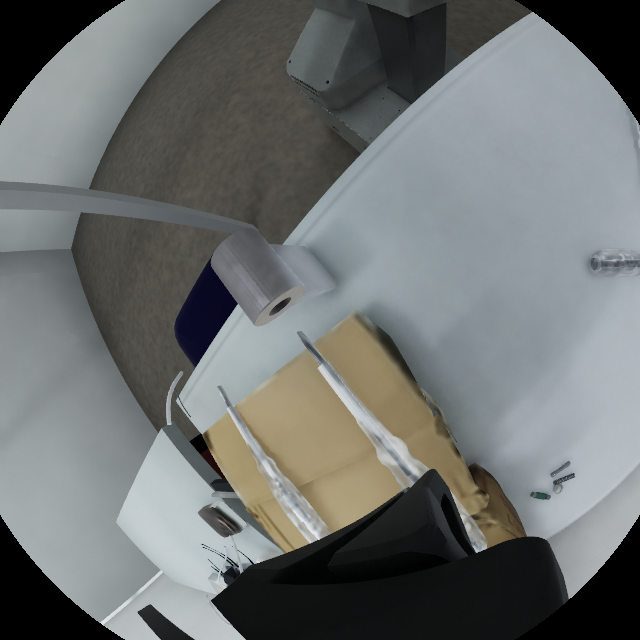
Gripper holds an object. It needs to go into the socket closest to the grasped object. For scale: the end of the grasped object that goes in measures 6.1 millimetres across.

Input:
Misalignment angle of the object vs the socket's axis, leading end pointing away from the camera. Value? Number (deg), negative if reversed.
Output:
7

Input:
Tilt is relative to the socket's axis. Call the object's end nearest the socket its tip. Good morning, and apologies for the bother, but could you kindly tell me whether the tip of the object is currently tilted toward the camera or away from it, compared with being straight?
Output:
Away

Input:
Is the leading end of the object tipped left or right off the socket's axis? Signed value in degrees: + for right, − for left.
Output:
2

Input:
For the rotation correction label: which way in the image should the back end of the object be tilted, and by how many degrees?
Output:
Right, 2°

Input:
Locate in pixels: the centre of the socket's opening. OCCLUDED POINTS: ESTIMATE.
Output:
(280, 306)

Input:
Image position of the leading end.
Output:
(299, 331)

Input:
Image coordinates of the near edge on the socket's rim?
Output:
(277, 303)

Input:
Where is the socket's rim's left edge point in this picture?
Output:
(269, 315)

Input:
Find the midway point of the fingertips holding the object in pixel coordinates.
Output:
(426, 488)

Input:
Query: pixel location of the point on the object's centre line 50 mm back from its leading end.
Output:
(372, 427)

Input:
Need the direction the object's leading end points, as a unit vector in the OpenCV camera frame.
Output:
[-0.60, -0.77, 0.23]

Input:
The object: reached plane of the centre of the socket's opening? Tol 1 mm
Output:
No

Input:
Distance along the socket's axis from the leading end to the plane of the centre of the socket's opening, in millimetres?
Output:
13.6 mm

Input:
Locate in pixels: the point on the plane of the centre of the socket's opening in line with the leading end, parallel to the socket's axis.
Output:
(279, 307)
